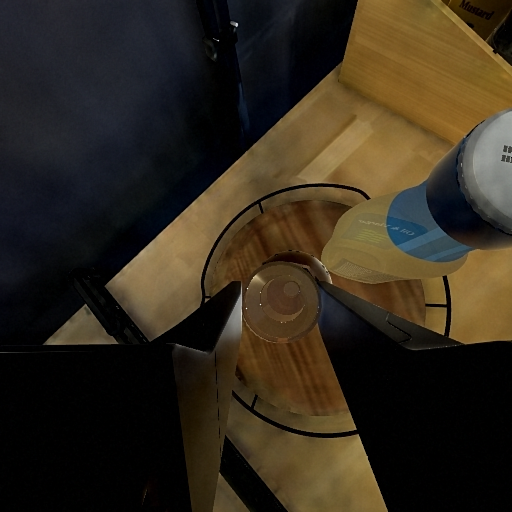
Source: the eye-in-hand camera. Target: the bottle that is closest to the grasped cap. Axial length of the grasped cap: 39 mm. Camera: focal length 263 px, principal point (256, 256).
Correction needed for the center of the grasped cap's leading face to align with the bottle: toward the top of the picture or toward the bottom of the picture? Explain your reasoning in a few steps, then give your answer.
Bottom at (277, 305), bottle at (294, 286)
Gap along the axis ≈ 18.9 mm
Pushed straight on, it lands at (278, 304)
Its miss has a component of 17.6 px toward the bottom of the picture
Scale that way ≈ 2.04 px/mm
Offset = 17.6 / 2.04 = 8.6 mm
Final answer: Up

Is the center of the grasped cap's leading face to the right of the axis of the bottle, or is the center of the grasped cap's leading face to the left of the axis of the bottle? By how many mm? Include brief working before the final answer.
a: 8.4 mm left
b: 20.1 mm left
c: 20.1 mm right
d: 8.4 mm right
Bottom at (277, 305), bottle at (294, 286)
Gap along the axis ≈ 18.9 mm
Pushed straight on, it lands at (278, 304)
Its miss has a component of 17.0 px left
Scale that way ≈ 2.03 px/mm
Offset = 17.0 / 2.03 = 8.4 mm
Final answer: a

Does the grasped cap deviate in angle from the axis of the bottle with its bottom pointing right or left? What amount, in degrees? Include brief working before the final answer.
Bottom at (277, 305)
30 mm back along its center line: (287, 293)
If it were straight, that would be at (274, 307)
The difference has a component of 12.8 px right
At about 3.2 px/mm, that's 12.8 / 3.2 = 4.0 mm
Its rear end leans asin(4.0 / 30) = 8° that way, so its bottom points left
Final answer: Left, 8°

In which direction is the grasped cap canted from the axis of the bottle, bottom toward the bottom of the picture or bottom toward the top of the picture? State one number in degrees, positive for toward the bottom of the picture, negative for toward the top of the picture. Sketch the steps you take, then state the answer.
Bottom at (277, 305)
30 mm back along its center line: (287, 293)
If it were straight, that would be at (274, 307)
The difference has a component of 13.6 px toward the top of the picture
At about 3.23 px/mm, that's 13.6 / 3.23 = 4.2 mm
Its rear end leans asin(4.2 / 30) = 8° that way, so its bottom points toward the bottom of the picture
Final answer: +8
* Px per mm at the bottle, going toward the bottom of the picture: 2.0
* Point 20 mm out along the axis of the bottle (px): (296, 284)
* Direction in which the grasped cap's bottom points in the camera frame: [-0.03, 0.30, 0.95]
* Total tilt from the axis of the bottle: 11°
